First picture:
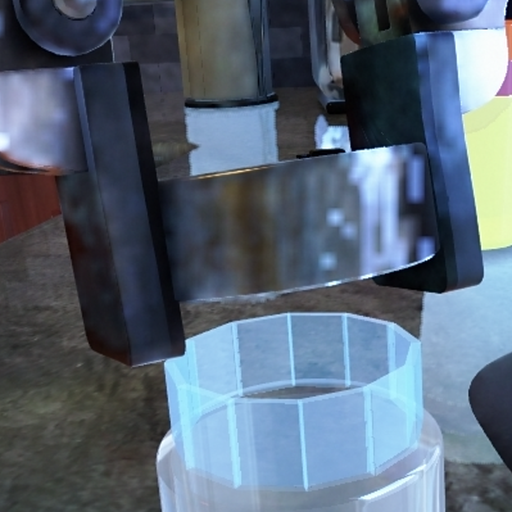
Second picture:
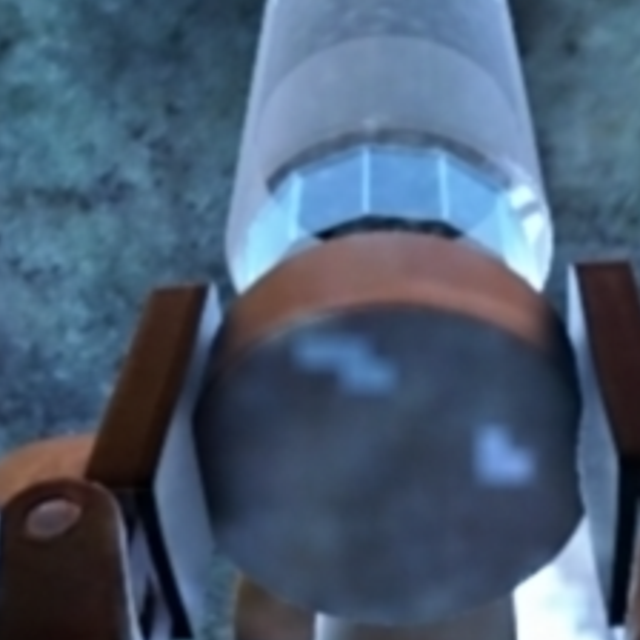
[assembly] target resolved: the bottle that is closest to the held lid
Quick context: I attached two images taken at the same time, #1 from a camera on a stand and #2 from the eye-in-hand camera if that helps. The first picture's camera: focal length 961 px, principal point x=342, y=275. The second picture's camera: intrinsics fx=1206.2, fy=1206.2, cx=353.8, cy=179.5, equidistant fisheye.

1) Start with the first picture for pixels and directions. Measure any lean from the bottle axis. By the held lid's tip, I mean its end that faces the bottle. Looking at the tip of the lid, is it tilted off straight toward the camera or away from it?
Toward

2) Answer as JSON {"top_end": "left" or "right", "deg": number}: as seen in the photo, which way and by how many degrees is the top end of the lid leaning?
{"top_end": "left", "deg": 5}

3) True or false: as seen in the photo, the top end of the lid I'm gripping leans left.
True

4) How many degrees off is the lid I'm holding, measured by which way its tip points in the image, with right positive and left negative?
5°
